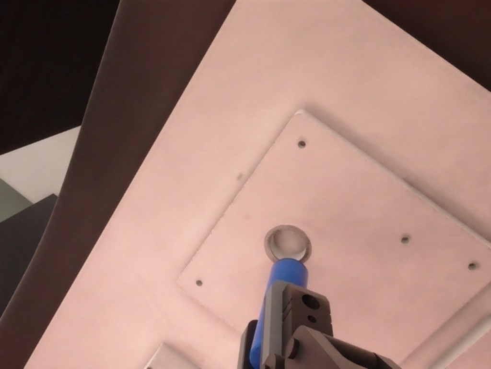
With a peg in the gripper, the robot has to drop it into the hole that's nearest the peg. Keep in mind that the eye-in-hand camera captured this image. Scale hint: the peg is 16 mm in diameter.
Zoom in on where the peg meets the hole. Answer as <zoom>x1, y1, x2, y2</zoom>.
<zoom>240, 210, 340, 310</zoom>
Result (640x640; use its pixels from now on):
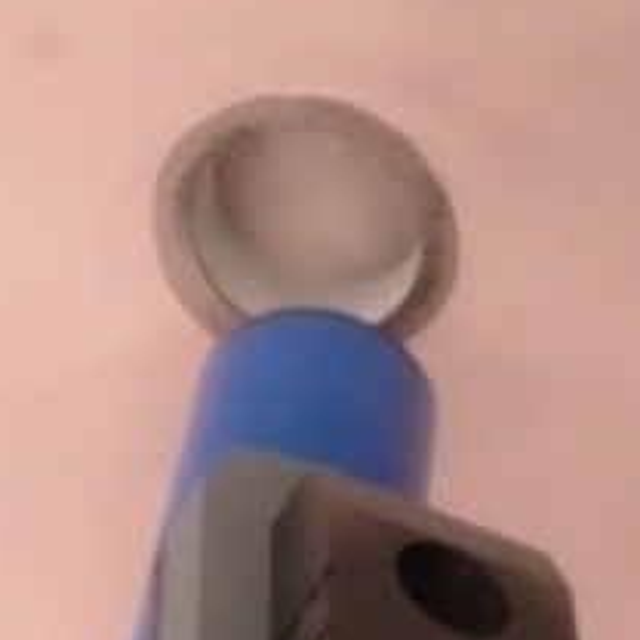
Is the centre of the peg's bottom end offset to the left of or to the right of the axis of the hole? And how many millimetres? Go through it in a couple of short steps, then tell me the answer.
Leading end at [315, 406], hole at [305, 237]
Gap along the axis ≈ 23.7 mm
Pushed straight in, it lands at [367, 245]
Its miss has a component of 61.4 px to the right
Scale that way ≈ 13.88 px/mm
Offset = 61.4 / 13.88 = 4.4 mm
So: 4.4 mm right
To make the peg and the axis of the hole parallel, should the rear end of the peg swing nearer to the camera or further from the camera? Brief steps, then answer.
If it were straight, the peg would be seen about 31° from end-on
It's seen about 36° from end-on
Its rear end leans 36 - 31 = 5° further from the camera, so its leading end points nearer to the camera
So: nearer
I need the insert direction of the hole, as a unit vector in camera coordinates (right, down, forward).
[0.24, -0.32, 0.92]
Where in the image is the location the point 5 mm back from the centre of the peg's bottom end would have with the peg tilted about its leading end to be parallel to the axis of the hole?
[303, 444]
